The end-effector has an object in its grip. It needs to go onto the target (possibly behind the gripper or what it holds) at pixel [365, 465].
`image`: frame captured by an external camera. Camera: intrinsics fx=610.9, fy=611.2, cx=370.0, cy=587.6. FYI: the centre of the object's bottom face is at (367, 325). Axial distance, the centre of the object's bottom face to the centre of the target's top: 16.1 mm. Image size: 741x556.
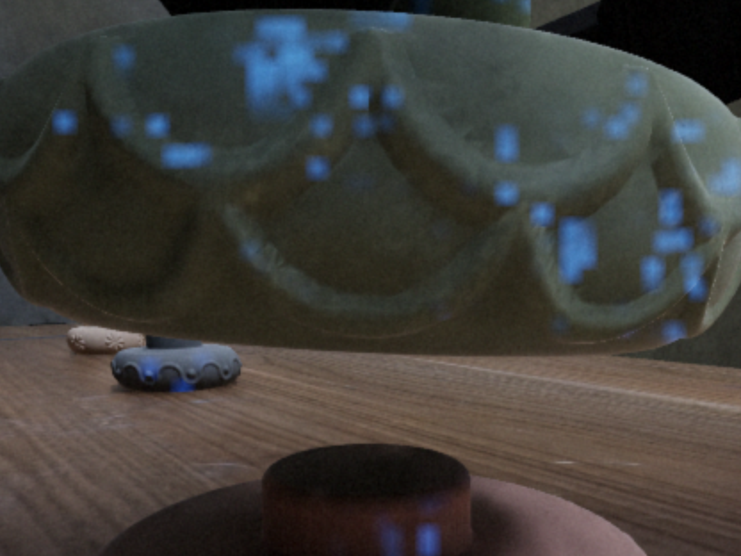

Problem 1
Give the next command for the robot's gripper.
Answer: Tilt the object's top 3.3° left, pivoting on its lower end. Shift the object 4.0 mm away from the camera. Then guide it straight on.
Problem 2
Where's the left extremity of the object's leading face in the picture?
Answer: (63, 310)
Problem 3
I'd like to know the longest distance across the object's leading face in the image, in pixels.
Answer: 657
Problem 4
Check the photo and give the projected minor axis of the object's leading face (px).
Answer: 50
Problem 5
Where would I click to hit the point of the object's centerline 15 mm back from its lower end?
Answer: (374, 151)
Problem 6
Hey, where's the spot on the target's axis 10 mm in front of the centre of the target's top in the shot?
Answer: (364, 380)
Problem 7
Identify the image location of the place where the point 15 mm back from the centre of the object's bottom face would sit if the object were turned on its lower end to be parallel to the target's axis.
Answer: (364, 151)
